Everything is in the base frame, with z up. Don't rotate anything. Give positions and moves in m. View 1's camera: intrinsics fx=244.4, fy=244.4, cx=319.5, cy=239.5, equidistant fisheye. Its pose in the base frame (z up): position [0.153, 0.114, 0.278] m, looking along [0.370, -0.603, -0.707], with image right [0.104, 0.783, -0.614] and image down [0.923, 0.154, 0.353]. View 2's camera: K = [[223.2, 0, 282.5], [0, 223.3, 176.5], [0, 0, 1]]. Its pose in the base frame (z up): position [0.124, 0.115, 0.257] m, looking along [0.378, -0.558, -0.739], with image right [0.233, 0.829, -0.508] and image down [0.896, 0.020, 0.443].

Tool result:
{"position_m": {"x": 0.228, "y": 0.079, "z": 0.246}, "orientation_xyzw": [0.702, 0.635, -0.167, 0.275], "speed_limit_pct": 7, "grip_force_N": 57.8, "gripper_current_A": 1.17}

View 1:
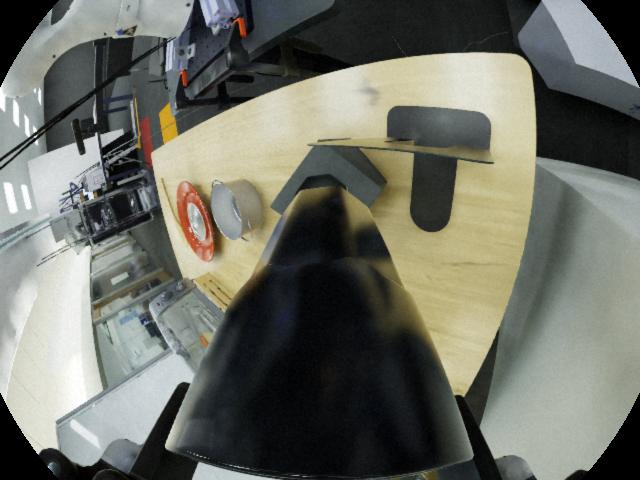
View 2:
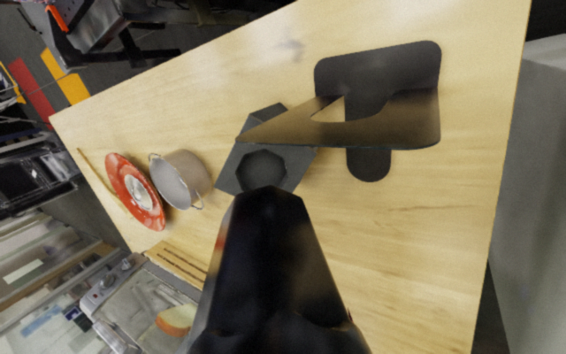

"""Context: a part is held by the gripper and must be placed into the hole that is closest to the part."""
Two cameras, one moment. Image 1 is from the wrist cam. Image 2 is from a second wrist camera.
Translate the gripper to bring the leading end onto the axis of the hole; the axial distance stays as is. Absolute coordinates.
{"x": 0.236, "y": 0.076, "z": 0.248}
